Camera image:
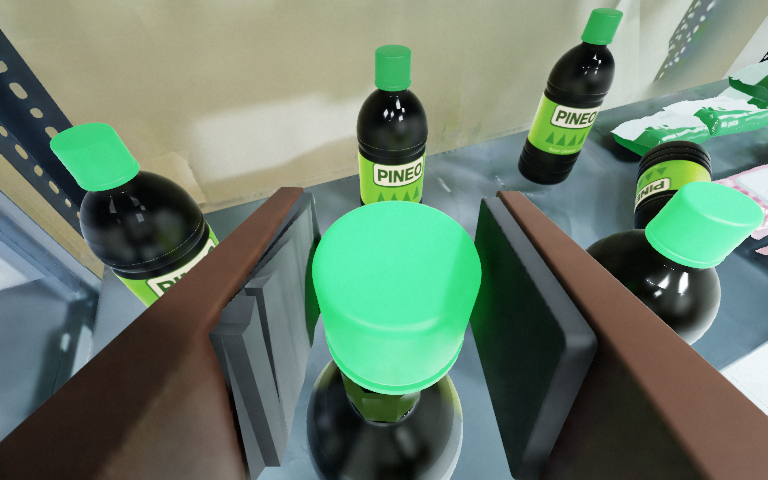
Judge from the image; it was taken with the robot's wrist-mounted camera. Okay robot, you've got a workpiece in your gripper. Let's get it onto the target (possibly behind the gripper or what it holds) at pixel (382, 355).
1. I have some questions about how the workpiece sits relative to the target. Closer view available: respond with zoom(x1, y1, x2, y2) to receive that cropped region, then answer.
zoom(210, 140, 540, 470)
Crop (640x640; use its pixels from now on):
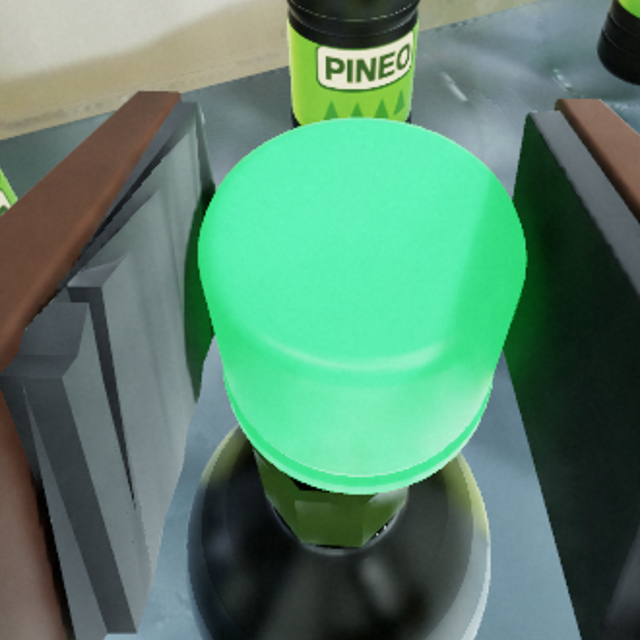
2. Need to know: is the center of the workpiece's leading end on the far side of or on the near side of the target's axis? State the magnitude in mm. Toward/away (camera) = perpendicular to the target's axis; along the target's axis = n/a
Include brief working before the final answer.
Leading end at (357, 356), target at (335, 418)
Gap along the axis ≈ 24.7 mm
Pushed straight on, it lands at (354, 440)
Its miss has a component of 21.4 px to the near side
Scale that way ≈ 6.75 px/mm
Offset = 21.4 / 6.75 = 3.2 mm
So: Near side, 3.2 mm
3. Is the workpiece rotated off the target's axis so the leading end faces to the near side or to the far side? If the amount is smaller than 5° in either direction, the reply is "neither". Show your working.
Leading end at (357, 356)
20 mm back along its center line: (360, 256)
If it were straight, that would be at (361, 250)
The difference has a component of 5.9 px to the near side
At about 8.63 px/mm, that's 5.9 / 8.63 = 0.7 mm
Its upper end leans asin(0.7 / 20) = 2° that way, so its leading end points to the far side
So: neither
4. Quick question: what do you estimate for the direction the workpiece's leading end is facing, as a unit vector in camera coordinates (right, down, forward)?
[0.01, 0.65, 0.76]
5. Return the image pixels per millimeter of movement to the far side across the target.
6.6
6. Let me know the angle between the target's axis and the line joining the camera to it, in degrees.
23°
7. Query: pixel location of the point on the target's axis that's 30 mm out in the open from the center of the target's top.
(333, 307)
